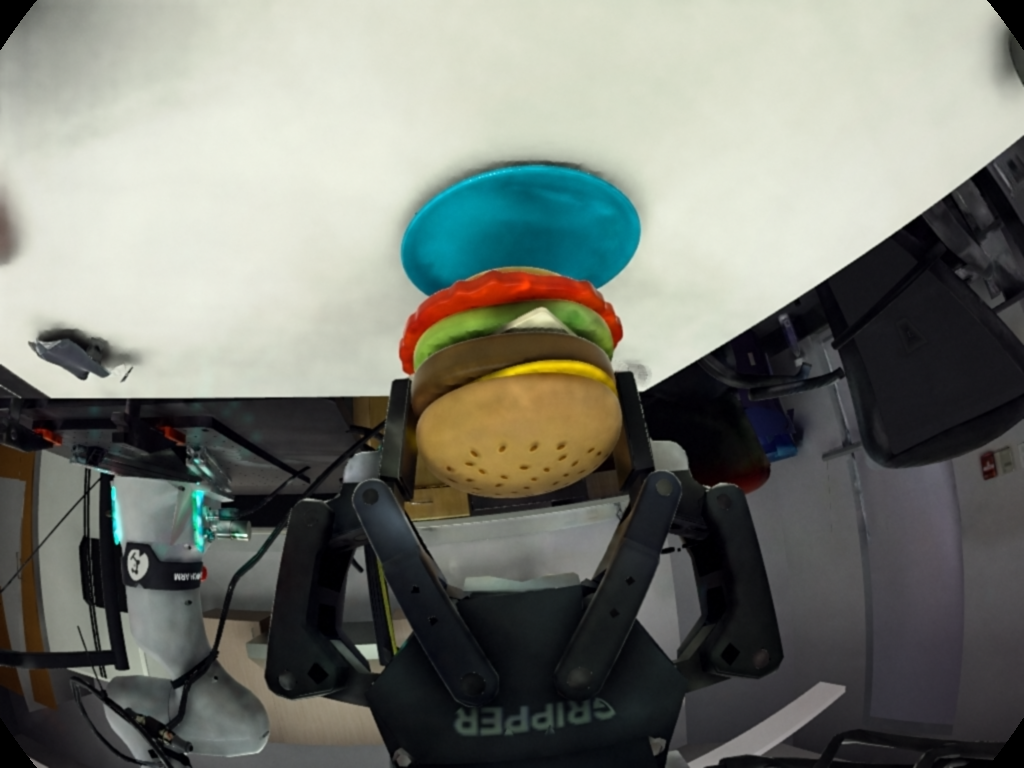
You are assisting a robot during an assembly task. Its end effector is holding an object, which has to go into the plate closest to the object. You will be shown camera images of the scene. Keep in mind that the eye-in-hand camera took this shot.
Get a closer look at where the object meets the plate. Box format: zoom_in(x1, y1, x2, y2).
zoom_in(270, 110, 820, 660)
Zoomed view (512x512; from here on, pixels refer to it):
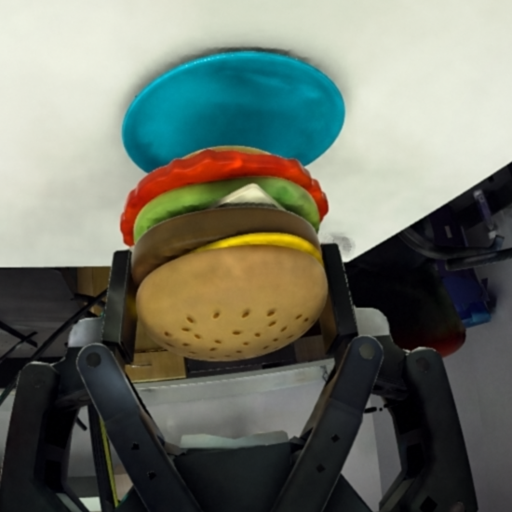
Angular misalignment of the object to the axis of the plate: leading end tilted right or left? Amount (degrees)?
left, 1°
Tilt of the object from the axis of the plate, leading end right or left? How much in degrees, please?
left, 1°
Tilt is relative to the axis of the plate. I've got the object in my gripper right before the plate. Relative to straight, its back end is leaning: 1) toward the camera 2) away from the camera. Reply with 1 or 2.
1
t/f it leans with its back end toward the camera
true
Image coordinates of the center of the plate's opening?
[234, 135]
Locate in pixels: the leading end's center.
[221, 196]
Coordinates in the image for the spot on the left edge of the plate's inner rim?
[130, 153]
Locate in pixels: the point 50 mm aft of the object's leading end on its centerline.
[238, 309]
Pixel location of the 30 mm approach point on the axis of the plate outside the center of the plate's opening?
[244, 193]
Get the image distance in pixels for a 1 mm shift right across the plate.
2.2
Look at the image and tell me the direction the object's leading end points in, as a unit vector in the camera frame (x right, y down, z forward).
[-0.12, -0.87, 0.48]
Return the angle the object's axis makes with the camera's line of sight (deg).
53°
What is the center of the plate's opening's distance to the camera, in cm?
17.8 cm
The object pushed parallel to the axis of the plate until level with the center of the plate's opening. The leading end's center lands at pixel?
[213, 138]
